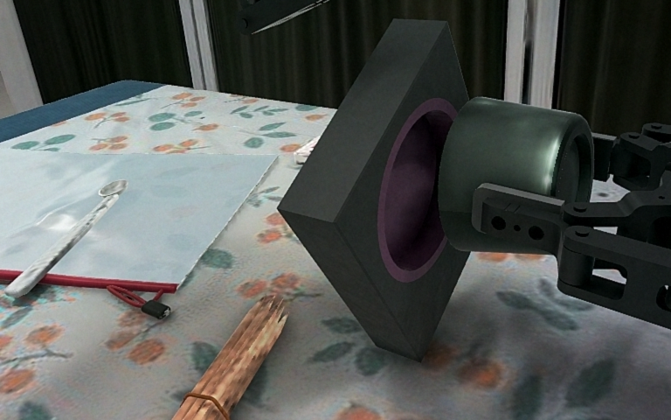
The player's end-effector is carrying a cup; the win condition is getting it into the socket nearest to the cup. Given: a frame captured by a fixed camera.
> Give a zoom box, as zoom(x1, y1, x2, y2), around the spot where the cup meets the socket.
zoom(280, 60, 610, 390)
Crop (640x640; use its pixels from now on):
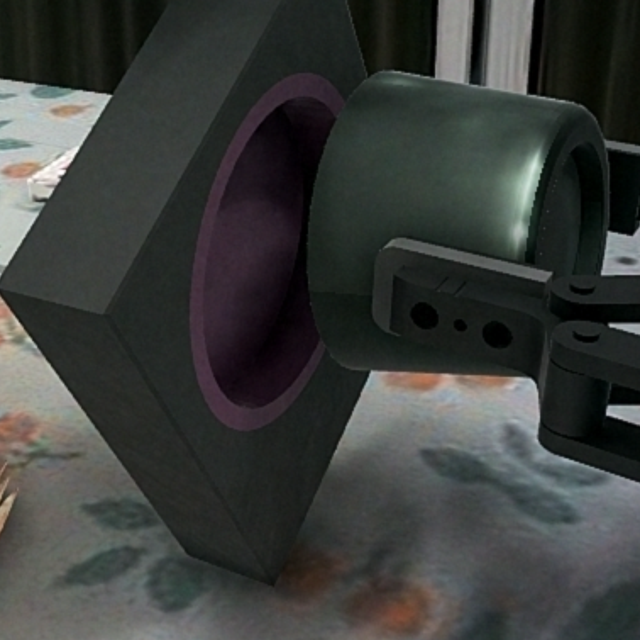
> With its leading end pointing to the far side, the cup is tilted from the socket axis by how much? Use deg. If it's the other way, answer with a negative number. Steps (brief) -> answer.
If it were straight, the cup would be seen about 69° from end-on
It's seen about 66° from end-on
Its tail end leans 69 - 66 = 3° to the near side, so its leading end points to the far side
Answer: 3
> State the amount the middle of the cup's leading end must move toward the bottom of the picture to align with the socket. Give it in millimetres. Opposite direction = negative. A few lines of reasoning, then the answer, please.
Leading end at [376, 222], socket at [284, 255]
Gap along the axis ≈ 13.6 mm
Pushed straight in, it lands at [329, 213]
Its miss has a component of 49.1 px toward the top of the picture
Scale that way ≈ 3.89 px/mm
Offset = 49.1 / 3.89 = 12.6 mm
Answer: 12.6
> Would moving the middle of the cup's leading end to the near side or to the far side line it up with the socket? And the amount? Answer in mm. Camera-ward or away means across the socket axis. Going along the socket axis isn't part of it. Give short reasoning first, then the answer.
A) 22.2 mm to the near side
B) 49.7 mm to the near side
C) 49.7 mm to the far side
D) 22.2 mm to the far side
Leading end at [376, 222], socket at [284, 255]
Gap along the axis ≈ 13.6 mm
Pushed straight in, it lands at [329, 213]
Its miss has a component of 35.8 px to the far side
Scale that way ≈ 1.61 px/mm
Offset = 35.8 / 1.61 = 22.2 mm
Answer: A
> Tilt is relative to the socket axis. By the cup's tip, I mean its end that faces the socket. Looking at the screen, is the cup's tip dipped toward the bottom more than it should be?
Yes
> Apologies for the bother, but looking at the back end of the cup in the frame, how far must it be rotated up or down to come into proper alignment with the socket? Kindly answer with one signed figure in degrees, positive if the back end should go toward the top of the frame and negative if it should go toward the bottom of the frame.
-4°
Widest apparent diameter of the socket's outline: 318 px
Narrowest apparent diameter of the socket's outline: 136 px
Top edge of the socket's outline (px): [315, 98]
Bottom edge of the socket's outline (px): [253, 409]
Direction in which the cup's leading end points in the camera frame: [-0.80, -0.13, 0.58]
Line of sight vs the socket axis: 65 degrees
